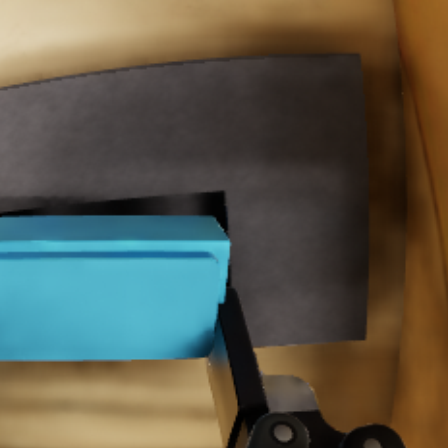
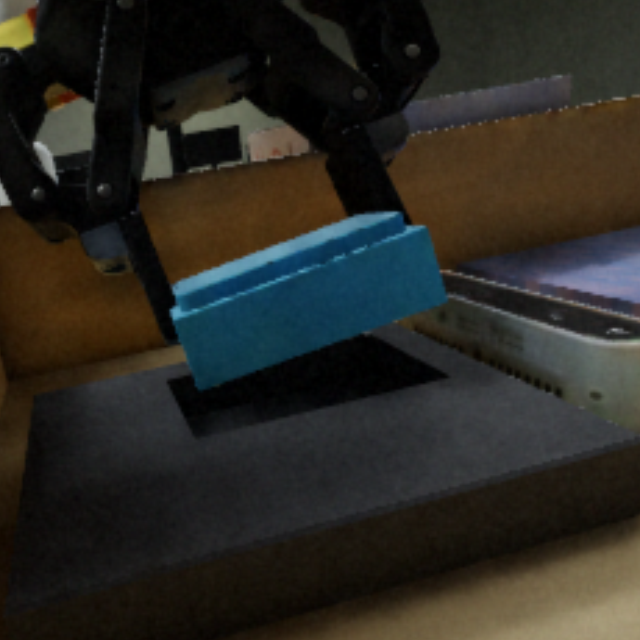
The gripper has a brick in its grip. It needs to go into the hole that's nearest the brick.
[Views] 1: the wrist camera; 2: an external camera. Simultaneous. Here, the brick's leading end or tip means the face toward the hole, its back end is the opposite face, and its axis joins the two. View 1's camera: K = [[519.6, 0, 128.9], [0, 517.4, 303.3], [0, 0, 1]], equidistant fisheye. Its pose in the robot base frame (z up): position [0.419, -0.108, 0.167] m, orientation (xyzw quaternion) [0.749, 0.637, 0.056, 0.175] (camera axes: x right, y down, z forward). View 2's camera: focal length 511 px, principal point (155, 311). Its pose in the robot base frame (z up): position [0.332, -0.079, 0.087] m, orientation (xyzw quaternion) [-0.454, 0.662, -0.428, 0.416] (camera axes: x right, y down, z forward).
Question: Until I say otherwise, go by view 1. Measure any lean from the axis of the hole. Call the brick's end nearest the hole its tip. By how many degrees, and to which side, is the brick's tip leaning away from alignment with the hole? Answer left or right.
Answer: 11 degrees, left

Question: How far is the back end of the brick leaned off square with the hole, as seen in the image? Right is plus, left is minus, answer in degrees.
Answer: 11°

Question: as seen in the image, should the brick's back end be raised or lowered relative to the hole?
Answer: it should be raised.

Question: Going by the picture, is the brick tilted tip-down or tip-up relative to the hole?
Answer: tip-up

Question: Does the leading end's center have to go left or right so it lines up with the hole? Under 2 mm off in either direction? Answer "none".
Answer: Right

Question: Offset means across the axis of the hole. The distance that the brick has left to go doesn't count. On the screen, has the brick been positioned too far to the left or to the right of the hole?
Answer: It has been positioned too far to the left.

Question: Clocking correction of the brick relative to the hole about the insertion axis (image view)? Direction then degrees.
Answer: CCW 8 deg

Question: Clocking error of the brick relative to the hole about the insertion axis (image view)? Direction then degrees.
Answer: CW 8 deg
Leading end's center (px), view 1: (93, 271)
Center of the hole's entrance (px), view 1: (112, 262)
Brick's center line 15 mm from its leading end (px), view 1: (92, 295)
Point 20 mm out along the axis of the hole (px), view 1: (99, 281)
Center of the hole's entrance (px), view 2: (295, 378)
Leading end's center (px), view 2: (303, 333)
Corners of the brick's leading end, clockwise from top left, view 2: (189, 358), (388, 286), (449, 302), (199, 391)
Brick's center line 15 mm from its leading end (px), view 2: (286, 282)
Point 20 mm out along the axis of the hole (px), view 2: (289, 312)
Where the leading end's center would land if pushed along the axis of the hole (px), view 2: (307, 378)
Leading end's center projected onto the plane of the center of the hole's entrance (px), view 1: (102, 258)

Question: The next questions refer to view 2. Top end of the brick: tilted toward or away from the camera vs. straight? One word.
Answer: away

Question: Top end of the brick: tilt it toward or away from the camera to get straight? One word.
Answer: toward
